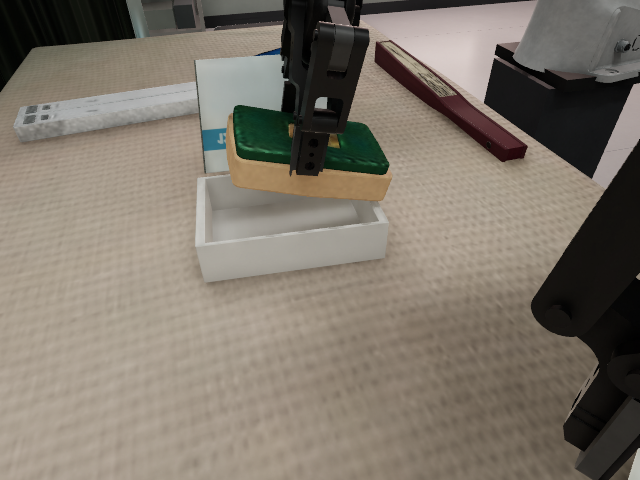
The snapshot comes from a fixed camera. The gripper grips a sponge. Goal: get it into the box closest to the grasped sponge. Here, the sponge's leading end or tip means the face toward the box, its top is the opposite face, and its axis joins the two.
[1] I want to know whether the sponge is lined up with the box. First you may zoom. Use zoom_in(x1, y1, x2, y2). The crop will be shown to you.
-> zoom_in(130, 0, 500, 370)
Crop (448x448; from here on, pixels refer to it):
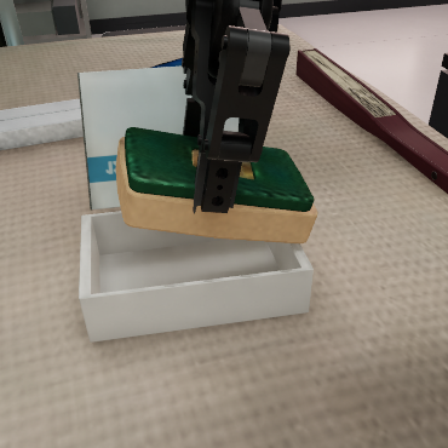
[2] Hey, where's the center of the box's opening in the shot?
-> [189, 239]
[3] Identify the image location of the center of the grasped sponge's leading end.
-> [209, 206]
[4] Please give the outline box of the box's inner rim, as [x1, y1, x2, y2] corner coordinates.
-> [90, 196, 301, 293]
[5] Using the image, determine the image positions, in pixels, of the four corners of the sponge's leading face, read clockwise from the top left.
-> [115, 166], [281, 187], [310, 248], [116, 229]
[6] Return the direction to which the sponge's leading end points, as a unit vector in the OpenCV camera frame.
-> [-0.23, 0.75, 0.62]
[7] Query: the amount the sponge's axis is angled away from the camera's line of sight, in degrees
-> 60
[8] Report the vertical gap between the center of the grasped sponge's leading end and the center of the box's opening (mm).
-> 21
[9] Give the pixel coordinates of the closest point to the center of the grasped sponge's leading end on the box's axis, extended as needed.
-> [187, 210]
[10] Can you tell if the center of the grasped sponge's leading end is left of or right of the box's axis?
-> Right
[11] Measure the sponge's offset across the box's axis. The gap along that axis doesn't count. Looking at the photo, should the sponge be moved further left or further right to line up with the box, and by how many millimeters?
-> Further left, 14 mm
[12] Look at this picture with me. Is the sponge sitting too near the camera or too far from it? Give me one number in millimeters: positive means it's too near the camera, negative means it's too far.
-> -4 mm
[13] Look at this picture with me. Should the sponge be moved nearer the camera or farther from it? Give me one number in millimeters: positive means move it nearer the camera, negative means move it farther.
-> +4 mm
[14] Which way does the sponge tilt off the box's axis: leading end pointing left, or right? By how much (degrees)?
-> 14 degrees left
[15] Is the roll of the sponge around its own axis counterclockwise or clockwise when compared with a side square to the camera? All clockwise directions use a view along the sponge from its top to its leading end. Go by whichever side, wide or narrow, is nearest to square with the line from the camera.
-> Counterclockwise
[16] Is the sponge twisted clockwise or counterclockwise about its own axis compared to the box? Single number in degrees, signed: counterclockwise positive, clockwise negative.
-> 0
